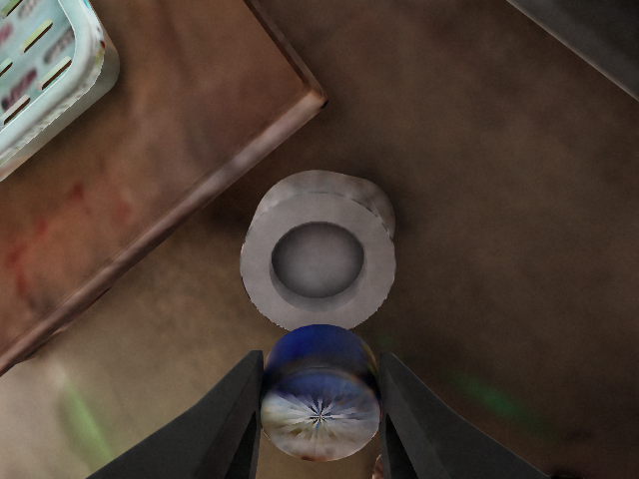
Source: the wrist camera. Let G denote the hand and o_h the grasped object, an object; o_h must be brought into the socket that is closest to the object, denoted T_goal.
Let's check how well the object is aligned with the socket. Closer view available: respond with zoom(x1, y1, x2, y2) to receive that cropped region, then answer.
zoom(150, 129, 500, 479)
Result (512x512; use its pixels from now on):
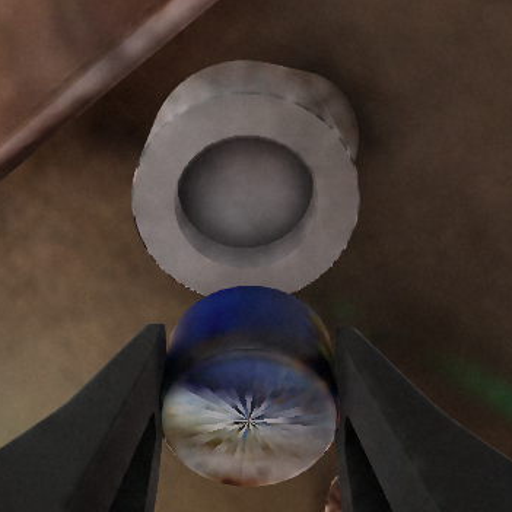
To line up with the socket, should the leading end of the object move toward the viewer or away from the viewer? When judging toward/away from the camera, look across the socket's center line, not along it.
Toward
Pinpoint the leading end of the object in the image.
(249,356)
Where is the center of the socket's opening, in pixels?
(246,204)
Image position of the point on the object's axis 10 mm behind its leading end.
(249,394)
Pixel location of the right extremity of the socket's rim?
(318,200)
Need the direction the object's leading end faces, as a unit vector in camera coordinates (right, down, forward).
[0.00, -0.36, 0.93]
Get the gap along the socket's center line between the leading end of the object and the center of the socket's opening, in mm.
29 mm
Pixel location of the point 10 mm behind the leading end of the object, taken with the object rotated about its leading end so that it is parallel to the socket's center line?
(251,393)
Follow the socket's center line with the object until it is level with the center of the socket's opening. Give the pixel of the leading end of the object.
(246,276)
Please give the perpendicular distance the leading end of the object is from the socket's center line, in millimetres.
18 mm
